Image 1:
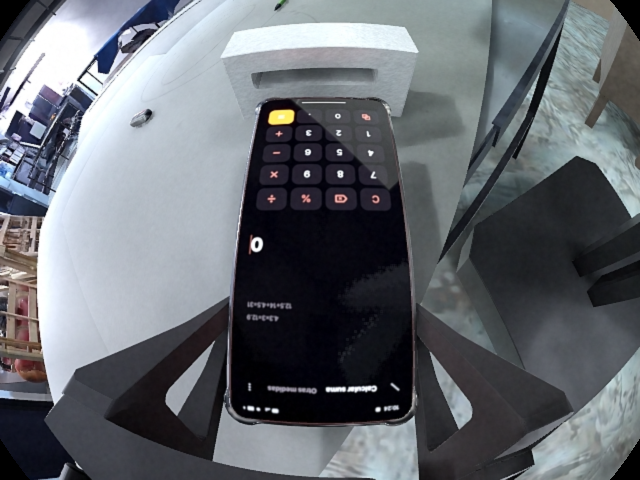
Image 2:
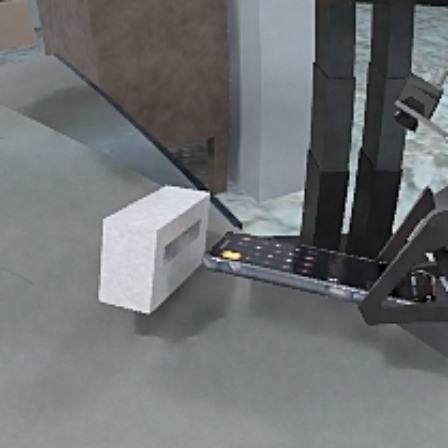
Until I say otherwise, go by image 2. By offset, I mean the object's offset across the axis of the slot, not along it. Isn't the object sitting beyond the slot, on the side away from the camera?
Yes
